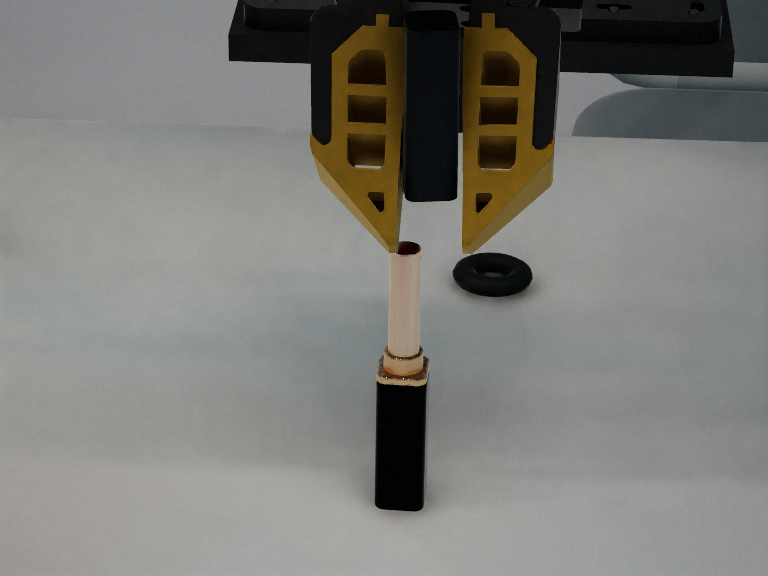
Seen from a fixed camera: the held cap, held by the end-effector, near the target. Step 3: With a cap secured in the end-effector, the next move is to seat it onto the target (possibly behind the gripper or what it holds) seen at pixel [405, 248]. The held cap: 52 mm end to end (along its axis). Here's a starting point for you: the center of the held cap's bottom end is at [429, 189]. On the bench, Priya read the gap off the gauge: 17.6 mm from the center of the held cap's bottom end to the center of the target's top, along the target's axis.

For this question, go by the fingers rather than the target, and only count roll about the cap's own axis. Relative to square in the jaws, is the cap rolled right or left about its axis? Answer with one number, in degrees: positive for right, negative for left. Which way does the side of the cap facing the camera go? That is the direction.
9
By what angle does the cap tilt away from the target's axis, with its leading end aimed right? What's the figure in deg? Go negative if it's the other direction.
1
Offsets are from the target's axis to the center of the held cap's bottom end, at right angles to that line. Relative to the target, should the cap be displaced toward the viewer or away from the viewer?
Toward the viewer
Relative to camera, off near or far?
Far
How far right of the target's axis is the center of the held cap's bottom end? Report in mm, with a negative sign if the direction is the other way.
6.5
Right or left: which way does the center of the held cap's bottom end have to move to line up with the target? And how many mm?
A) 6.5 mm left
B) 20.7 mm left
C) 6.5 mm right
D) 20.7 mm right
A
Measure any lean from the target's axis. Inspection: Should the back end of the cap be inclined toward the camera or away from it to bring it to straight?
The back end should be inclined 2° away from the camera.
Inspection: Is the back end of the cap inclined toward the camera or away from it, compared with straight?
The back end is inclined 2° toward the camera.
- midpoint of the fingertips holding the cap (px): [429, 249]
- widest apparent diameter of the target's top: 33 px
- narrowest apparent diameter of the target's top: 14 px
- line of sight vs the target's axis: 64°
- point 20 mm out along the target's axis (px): [406, 184]
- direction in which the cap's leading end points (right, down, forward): [0.00, 0.87, 0.48]
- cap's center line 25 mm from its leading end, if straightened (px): [431, 108]
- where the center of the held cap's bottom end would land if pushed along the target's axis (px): [428, 245]
